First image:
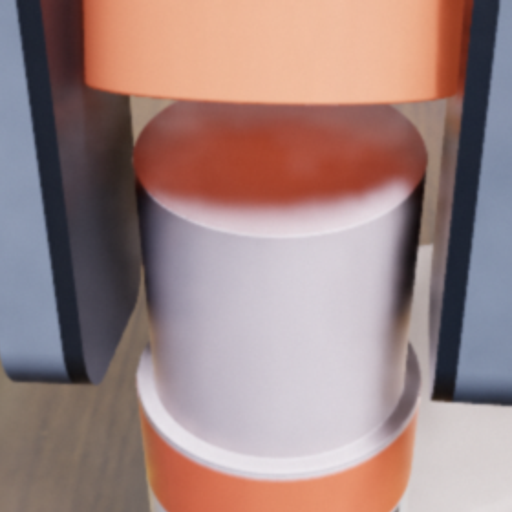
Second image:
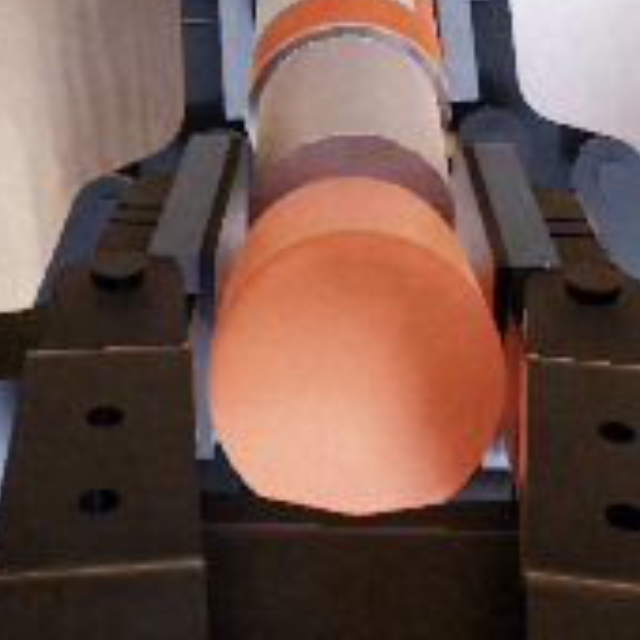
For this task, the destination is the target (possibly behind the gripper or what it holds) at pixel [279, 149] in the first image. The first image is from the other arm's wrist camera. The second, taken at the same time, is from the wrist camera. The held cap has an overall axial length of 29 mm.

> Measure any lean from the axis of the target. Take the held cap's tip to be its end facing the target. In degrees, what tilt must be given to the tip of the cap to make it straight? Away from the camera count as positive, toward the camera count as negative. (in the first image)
+24°
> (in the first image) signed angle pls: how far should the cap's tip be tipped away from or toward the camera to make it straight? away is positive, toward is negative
+24°
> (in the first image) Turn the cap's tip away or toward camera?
away
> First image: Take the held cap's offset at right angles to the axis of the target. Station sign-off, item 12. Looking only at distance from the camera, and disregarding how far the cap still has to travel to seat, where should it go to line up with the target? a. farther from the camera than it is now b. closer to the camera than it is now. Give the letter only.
a
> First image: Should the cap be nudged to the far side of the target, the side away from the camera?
Yes
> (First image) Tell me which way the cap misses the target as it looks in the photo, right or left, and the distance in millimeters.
Left, 0.7 millimeters
